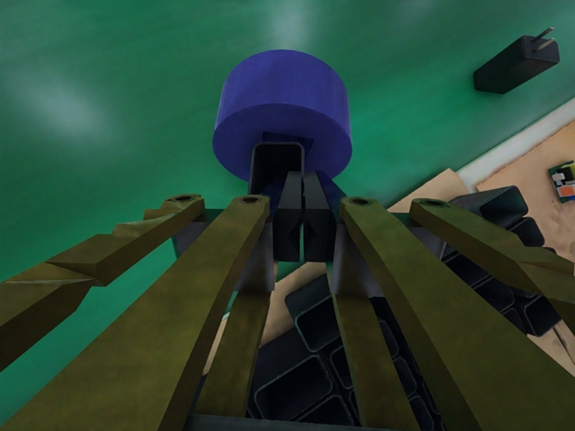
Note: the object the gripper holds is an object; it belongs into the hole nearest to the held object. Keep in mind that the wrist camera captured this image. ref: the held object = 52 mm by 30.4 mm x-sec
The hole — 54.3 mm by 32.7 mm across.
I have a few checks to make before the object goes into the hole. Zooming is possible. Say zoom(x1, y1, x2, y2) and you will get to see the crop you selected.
zoom(230, 90, 340, 200)
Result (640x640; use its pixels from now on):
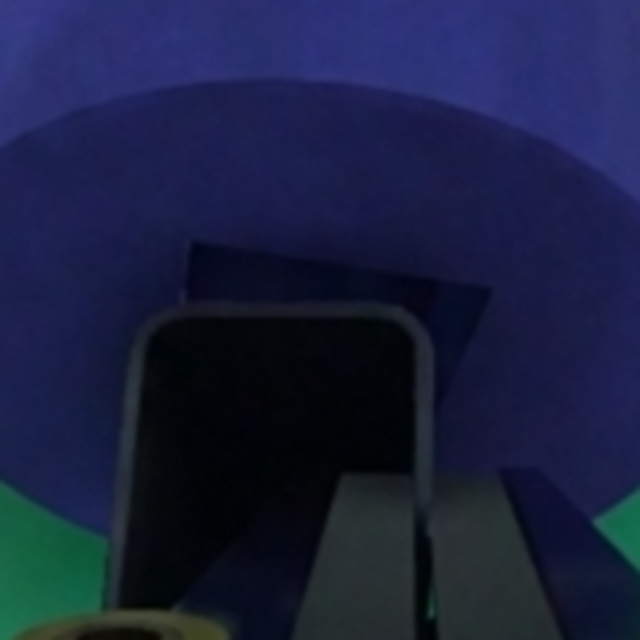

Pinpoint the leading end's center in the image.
(301, 439)

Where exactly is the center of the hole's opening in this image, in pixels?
(304, 410)

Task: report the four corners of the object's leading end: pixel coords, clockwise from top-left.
(154, 299), (412, 300), (405, 540), (222, 537)

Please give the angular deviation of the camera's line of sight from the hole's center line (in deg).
56°

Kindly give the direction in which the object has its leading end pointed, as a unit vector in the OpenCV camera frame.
[0.04, -0.95, 0.31]

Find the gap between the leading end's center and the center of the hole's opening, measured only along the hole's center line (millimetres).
6 mm

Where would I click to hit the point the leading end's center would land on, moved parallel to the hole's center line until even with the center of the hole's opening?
(303, 395)

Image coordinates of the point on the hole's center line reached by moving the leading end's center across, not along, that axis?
(302, 454)

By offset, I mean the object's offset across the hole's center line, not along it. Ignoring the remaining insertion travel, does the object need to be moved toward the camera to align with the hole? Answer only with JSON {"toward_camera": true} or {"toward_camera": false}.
{"toward_camera": false}

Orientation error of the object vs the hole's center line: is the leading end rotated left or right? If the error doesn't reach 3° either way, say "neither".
neither

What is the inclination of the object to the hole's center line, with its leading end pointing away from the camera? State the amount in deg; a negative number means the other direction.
-1

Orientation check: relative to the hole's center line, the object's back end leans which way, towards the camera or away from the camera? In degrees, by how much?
away, 1°

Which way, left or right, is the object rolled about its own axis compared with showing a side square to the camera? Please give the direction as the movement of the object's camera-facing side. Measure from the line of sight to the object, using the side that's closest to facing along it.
left

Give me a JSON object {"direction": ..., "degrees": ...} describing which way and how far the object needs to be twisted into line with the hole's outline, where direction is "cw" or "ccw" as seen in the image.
{"direction": "cw", "degrees": 12}

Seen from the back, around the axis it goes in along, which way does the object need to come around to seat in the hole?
Clockwise

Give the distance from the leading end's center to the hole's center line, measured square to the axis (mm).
3 mm
